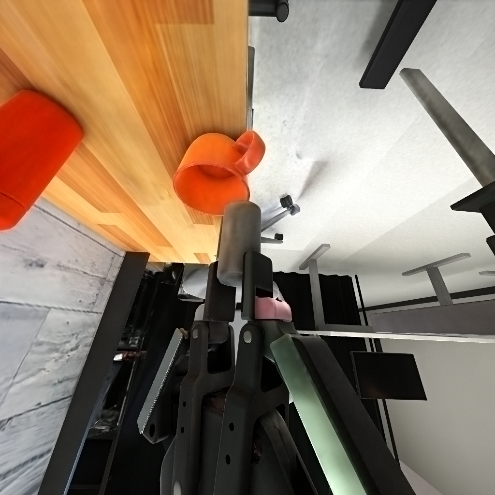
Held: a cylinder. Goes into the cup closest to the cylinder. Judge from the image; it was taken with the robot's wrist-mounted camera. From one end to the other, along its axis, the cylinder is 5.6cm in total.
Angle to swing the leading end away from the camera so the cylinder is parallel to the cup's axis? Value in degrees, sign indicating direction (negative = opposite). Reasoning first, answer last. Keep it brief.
If it were straight, the cylinder would be seen about 54° from end-on
It's seen about 54° from end-on
Its tail end leans 54 - 54 = 0°
Answer: 0
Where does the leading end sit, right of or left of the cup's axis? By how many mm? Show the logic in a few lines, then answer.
Leading end at (242, 211), cup at (212, 194)
Gap along the axis ≈ 12.3 mm
Pushed straight in, it lands at (243, 199)
Its miss has a component of 31.6 px right
Scale that way ≈ 1.29 px/mm
Offset = 31.6 / 1.29 = 24.5 mm
Answer: Right, 24.5 mm
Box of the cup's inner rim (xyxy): [175, 165, 247, 215]
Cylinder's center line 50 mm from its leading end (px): (238, 275)
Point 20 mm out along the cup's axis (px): (208, 216)
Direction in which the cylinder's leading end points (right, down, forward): [0.04, -0.91, 0.42]
